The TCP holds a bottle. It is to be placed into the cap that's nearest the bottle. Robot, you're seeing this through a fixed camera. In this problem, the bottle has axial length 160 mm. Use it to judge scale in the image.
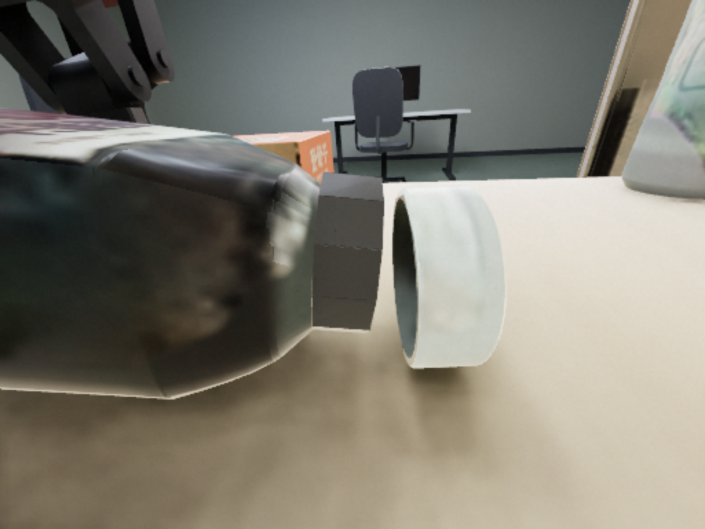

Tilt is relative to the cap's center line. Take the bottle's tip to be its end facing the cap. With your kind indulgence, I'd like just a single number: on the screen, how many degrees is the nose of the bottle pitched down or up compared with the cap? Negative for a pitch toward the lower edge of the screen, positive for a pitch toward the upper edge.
-7°
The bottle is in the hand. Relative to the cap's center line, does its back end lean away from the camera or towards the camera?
towards
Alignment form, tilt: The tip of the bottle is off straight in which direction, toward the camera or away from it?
The tip is off straight by 5° away from the camera.
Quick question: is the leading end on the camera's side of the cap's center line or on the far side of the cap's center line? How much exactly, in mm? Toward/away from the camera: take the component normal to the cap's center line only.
Unclear from this view: somewhere between 11.0 mm to the camera's side and 0.0 mm. I'd look again from closer, or from another side.
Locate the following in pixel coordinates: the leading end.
(371, 255)
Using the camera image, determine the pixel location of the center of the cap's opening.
(402, 277)
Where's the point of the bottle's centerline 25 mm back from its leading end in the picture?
(267, 247)
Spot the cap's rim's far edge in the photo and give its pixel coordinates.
(394, 275)
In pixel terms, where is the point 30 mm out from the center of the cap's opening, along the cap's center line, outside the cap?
(283, 282)
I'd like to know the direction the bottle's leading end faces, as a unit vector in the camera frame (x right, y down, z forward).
[1.00, 0.08, 0.05]
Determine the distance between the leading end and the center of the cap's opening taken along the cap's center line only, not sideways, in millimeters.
7.6
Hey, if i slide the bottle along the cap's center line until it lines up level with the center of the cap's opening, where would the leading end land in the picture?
(402, 254)
